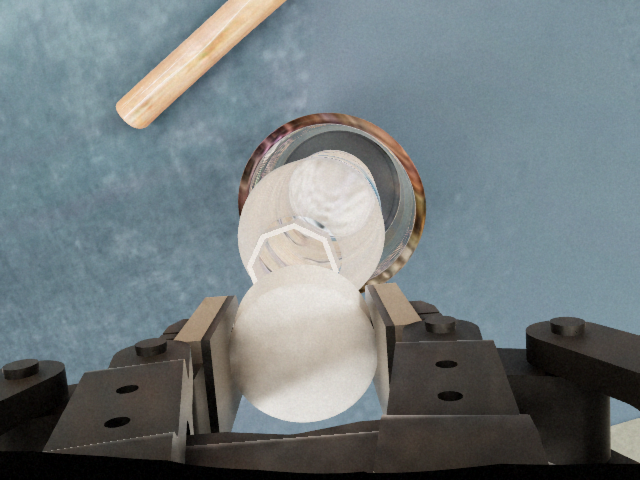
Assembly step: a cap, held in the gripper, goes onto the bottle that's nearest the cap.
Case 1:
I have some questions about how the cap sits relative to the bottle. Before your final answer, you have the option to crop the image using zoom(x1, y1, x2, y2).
zoom(170, 190, 440, 460)
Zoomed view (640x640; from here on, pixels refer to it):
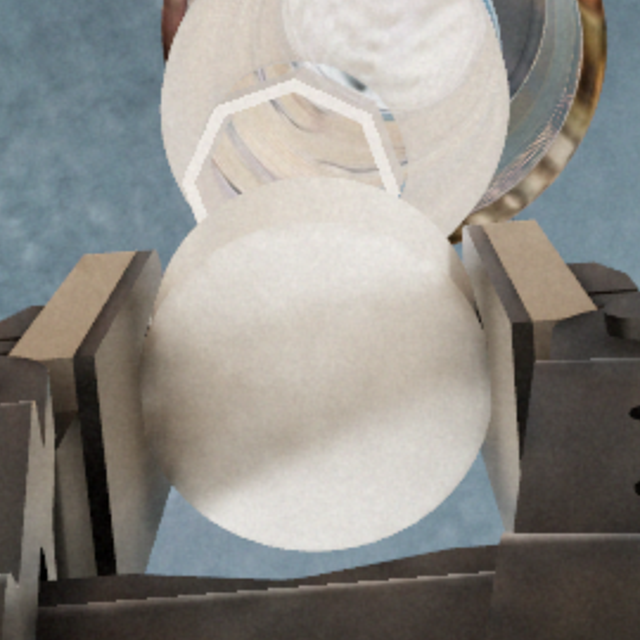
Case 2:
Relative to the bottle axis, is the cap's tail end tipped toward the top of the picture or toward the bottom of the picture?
down
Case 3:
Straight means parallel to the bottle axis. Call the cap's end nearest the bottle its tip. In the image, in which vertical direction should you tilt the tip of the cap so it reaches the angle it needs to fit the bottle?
Down
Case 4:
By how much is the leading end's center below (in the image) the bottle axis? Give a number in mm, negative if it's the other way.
6.9
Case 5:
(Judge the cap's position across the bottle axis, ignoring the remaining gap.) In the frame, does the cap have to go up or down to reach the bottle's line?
It has to go up in the frame.
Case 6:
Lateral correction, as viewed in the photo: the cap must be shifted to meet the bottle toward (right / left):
Left
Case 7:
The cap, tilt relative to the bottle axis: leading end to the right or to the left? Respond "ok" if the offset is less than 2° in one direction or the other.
left
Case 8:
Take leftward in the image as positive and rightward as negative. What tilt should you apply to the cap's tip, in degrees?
-5°
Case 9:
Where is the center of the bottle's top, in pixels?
(290, 187)
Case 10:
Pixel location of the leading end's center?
(316, 332)
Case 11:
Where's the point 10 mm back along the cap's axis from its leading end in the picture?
(315, 376)
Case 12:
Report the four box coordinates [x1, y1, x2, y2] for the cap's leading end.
[153, 176, 477, 479]
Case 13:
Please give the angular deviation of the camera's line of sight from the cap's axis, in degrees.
23°
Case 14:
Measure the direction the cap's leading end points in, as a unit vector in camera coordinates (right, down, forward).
[-0.02, -0.25, 0.97]
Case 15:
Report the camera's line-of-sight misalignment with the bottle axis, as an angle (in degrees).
13°
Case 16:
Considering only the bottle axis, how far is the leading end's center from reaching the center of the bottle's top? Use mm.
Hard to tell when looking along the axis: roughly 30 to 49 mm. A look from the side would help.
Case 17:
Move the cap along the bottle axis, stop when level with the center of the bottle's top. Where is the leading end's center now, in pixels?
(343, 246)
